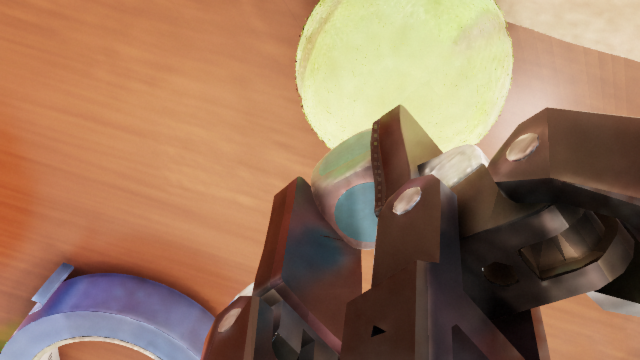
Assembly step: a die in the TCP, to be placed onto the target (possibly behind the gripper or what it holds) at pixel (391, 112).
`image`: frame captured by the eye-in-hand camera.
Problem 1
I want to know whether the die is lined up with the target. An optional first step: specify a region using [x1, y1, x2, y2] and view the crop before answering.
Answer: [240, 80, 490, 330]
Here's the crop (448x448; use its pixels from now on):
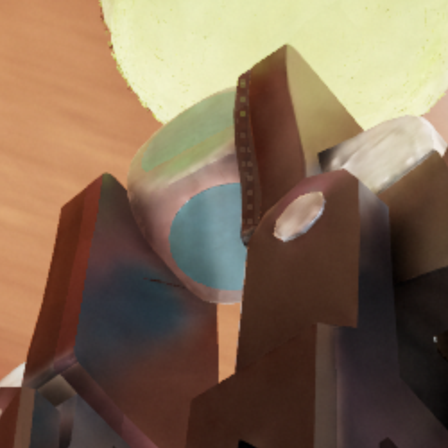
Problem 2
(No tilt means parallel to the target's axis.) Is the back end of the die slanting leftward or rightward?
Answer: It slants rightward.
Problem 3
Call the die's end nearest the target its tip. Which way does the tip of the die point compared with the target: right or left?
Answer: Left
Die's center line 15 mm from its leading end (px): (236, 208)
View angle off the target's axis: 26.1°
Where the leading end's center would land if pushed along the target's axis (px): (264, 46)
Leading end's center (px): (240, 152)
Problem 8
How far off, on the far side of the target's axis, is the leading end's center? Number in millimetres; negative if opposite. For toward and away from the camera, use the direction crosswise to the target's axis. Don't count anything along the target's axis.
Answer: -2
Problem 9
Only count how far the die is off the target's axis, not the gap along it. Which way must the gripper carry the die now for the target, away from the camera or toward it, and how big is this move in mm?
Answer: Away from the camera, 2 mm.
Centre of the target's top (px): (272, 58)
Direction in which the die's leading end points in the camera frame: [0.10, -0.45, 0.89]
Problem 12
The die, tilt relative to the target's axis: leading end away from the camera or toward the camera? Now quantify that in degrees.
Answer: Away, 5.1°
